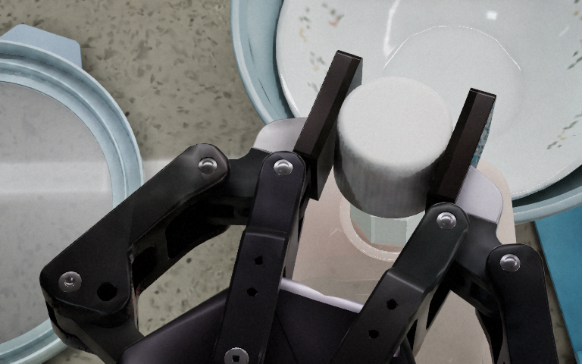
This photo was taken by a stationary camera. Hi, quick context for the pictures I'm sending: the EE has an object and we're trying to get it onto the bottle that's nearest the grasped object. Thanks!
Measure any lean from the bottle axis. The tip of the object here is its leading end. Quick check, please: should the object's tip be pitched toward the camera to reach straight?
No

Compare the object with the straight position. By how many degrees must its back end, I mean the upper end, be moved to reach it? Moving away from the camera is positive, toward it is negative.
-9°

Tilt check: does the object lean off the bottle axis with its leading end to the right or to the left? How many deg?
Left, 3 degrees

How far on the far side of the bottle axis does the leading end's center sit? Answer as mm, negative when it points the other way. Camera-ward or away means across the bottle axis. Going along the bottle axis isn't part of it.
-4.6

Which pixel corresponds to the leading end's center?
[390, 170]

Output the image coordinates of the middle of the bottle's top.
[395, 179]

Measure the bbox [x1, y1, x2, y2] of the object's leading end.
[333, 123, 447, 219]

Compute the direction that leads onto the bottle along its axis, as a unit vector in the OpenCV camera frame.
[0.06, 0.41, 0.91]
